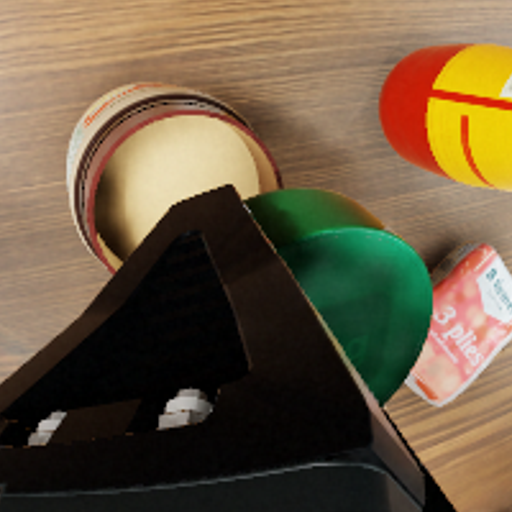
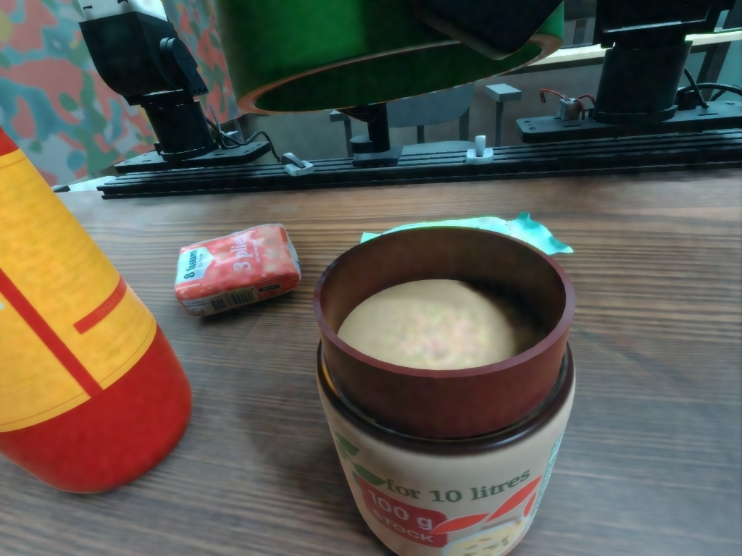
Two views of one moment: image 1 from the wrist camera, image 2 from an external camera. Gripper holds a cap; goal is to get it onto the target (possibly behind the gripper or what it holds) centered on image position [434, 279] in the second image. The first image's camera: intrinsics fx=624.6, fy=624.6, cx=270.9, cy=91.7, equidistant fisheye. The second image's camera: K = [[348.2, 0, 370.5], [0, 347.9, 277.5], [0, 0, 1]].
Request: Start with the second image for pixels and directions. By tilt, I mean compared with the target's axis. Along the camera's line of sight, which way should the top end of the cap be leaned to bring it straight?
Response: Toward the camera

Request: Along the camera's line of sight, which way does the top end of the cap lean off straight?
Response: Away from the camera

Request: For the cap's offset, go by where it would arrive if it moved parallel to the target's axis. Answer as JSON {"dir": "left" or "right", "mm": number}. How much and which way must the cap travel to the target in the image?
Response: {"dir": "right", "mm": 7}

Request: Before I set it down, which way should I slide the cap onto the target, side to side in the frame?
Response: Right

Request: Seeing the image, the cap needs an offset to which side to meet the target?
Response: The right

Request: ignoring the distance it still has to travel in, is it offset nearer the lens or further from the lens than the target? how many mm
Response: further from the lens, 19 mm

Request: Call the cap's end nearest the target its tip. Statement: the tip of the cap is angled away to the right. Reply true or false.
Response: true
